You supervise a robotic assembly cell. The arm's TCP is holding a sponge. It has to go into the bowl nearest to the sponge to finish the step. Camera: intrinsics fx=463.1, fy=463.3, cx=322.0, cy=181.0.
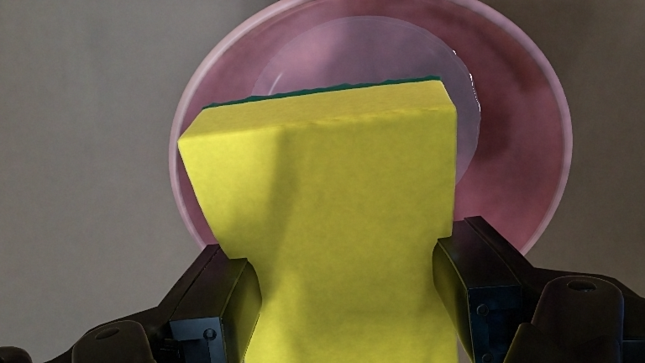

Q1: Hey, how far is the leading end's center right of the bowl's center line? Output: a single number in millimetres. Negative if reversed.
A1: -10.5
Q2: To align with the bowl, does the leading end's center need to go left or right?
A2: Right
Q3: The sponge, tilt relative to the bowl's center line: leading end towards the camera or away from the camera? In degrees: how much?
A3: Away, 5°
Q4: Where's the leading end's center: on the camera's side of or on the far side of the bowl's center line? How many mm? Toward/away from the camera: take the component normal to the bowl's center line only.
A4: Far side, 9.3 mm
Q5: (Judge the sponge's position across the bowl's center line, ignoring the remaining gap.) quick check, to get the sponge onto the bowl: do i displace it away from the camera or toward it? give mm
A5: toward the camera, 9.3 mm
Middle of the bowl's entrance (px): (367, 188)
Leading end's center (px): (339, 231)
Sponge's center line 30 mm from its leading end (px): (339, 290)
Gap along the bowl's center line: 11.2 mm
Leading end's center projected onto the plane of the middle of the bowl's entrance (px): (339, 212)
